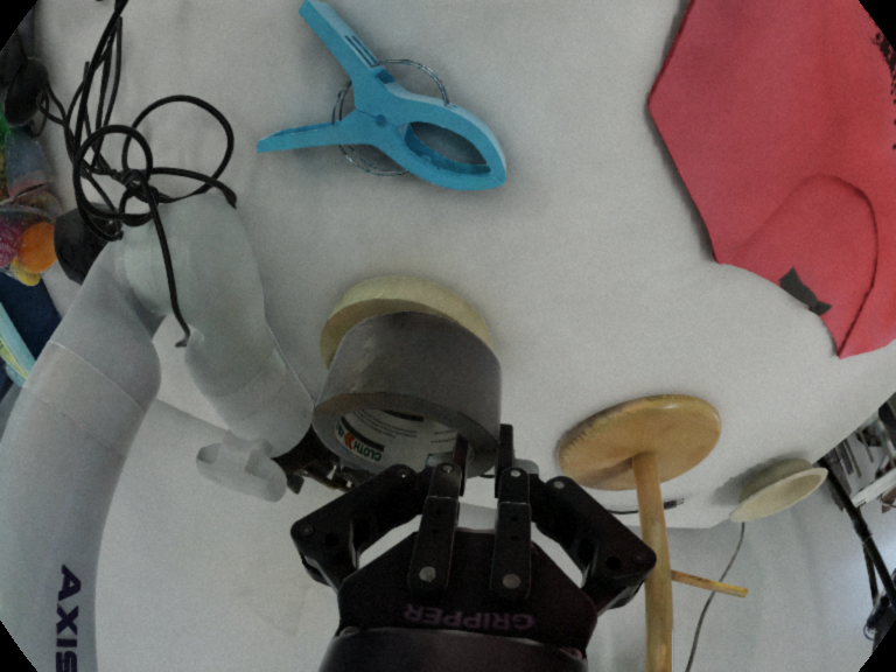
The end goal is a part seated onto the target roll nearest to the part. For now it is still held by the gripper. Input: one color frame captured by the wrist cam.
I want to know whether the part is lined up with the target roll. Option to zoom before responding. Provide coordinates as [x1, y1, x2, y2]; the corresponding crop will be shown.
[220, 110, 640, 530]
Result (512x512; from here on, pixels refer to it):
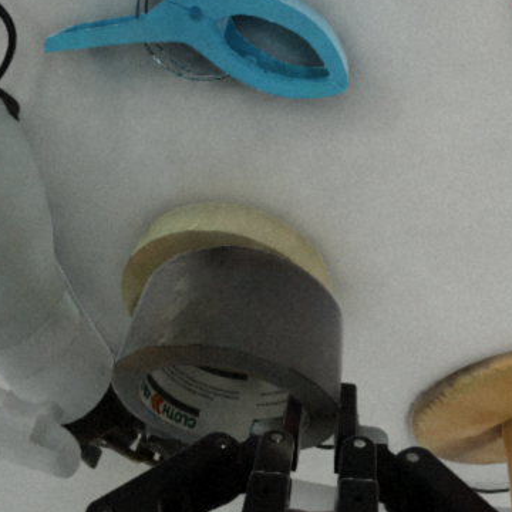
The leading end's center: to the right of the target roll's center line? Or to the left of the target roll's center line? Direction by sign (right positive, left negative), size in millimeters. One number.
+10.4
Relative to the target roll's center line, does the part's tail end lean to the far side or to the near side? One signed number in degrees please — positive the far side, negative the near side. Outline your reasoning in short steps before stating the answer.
If it were straight, the part would be seen about 50° from end-on
It's seen about 53° from end-on
Its tail end leans 53 - 50 = 3° to the far side, so its leading end points to the near side
=> +3
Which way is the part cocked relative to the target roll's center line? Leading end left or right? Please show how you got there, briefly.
Leading end at (241, 321)
50 mm back along its center line: (222, 410)
If it were straight, that would be at (219, 407)
The difference has a component of 4.2 px right
At about 2.31 px/mm, that's 4.2 / 2.31 = 1.8 mm
Its tail end leans asin(1.8 / 50) = 2° that way, so its leading end points left
=> Left
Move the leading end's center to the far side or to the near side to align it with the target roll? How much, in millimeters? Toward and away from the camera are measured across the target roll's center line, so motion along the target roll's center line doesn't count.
15.2 mm to the far side
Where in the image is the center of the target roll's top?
(221, 317)
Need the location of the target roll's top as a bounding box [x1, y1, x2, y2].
[120, 230, 329, 379]
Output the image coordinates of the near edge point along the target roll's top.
(242, 236)
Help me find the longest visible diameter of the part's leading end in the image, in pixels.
204
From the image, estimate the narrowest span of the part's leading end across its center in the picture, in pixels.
125
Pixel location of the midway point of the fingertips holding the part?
(323, 401)
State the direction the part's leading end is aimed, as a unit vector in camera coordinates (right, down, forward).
[0.12, -0.72, 0.68]
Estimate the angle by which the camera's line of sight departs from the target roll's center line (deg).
50
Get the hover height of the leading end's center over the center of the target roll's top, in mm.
11.6
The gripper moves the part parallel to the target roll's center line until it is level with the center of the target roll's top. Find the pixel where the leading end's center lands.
(245, 304)
